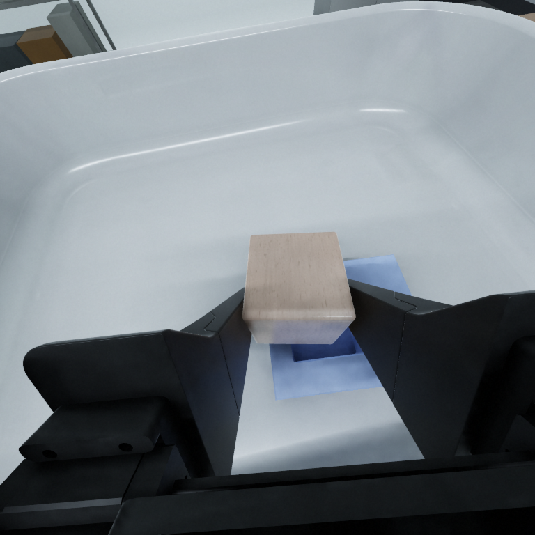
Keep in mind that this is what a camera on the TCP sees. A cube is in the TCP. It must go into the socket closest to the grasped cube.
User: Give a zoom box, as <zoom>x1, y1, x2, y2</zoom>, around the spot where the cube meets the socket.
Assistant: <zoom>220, 240, 440, 460</zoom>
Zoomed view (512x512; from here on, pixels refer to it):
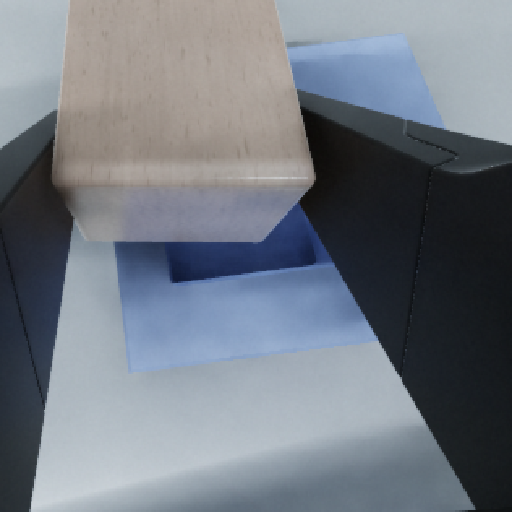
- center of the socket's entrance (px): (240, 180)
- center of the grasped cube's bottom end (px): (168, 155)
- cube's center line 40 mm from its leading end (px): (173, 81)
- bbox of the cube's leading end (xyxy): [83, 82, 264, 243]
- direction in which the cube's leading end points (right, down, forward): [0.08, 0.55, 0.83]
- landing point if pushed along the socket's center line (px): (165, 164)
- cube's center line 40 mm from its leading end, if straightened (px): (180, 109)

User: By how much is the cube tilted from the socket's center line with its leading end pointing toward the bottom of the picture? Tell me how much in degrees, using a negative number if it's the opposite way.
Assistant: 9.0

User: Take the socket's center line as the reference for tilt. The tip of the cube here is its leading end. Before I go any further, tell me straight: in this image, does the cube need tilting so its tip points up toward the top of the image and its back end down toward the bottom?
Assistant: Yes

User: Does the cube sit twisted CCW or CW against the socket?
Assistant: It sits twisted 7.5° CW.

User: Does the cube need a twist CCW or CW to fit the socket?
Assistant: It needs a 7.5° twist CCW.

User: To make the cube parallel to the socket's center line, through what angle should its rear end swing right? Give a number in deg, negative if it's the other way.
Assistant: 1.4

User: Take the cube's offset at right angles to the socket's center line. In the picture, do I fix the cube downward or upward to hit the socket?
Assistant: Fix it downward in the picture.

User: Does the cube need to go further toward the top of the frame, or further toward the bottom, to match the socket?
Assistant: Further toward the bottom

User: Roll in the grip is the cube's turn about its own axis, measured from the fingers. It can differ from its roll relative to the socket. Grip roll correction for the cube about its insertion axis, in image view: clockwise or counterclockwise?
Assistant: counterclockwise

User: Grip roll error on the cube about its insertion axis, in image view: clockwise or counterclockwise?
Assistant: clockwise
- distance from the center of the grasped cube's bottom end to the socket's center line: 22.2 mm
